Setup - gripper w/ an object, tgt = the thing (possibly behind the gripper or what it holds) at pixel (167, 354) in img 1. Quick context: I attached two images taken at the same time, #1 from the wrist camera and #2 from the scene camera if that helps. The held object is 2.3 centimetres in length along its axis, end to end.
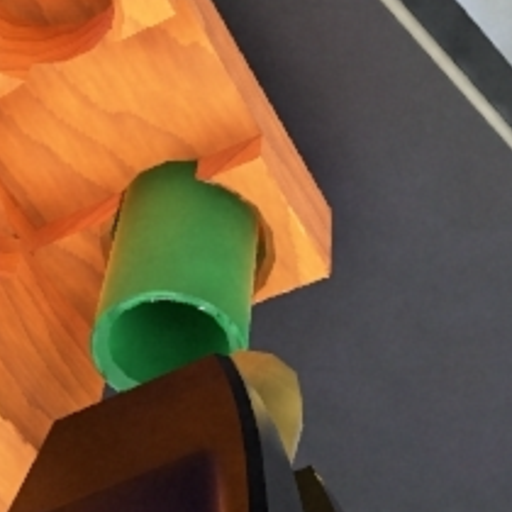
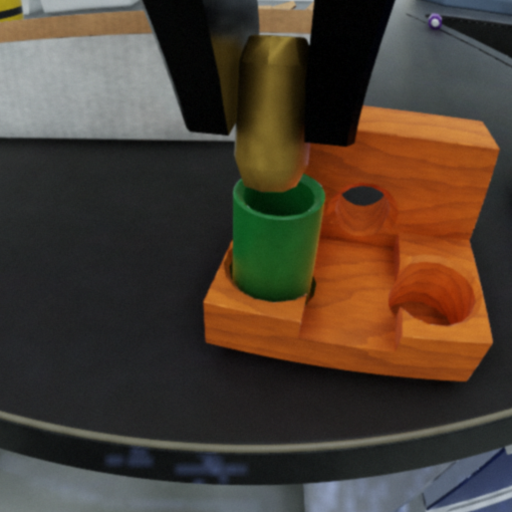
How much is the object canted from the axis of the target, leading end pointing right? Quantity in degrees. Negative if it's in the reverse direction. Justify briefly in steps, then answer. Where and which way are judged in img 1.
Leading end at [259, 375]
10 mm back along its center line: [234, 450]
If it were straight, that would be at [253, 444]
The difference has a component of 17.4 px left
At about 10.09 px/mm, that's 17.4 / 10.09 = 1.7 mm
Its rear end leans asin(1.7 / 10) = 10° that way, so its leading end points right
Answer: 10
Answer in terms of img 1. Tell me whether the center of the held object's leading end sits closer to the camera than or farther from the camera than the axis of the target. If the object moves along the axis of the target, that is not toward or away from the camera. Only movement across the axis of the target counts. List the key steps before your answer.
Img 1: leading end at [259, 375], target at [167, 354]
Img 2: leading end at [268, 184], target at [279, 190]
Let g be the gap along the axis, d the offset away from img 1's camera, and s the offset to the right in img 1
s ≈ 10.2 mm
In img 1 it looks 0.6 mm out along the axis: 0.68 g + 0.73 d - 0.04 s = 0.6
In img 2 it looks -1.8 mm across the axis (right is positive): -0.74 d - 0.67 s = -1.8
Solving: g = 8.8 mm, d = -6.8 mm
Answer: closer
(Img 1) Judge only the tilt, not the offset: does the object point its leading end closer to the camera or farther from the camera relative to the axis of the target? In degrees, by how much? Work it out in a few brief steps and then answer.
If it were straight, the object would be seen about 43° from end-on
It's seen about 51° from end-on
Its rear end leans 51 - 43 = 8° farther from the camera, so its leading end points closer to the camera
Answer: 8° closer
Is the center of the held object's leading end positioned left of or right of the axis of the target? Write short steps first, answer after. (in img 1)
Leading end at [259, 375], target at [167, 354]
Gap along the axis ≈ 9.0 mm
Pushed straight in, it lands at [263, 320]
Its miss has a component of 91.0 px right
Scale that way ≈ 8.9 px/mm
Offset = 91.0 / 8.9 = 10.2 mm
Answer: right
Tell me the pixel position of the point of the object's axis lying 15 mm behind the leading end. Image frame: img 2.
[275, 89]
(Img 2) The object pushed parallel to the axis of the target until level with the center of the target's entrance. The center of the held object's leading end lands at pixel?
[266, 228]
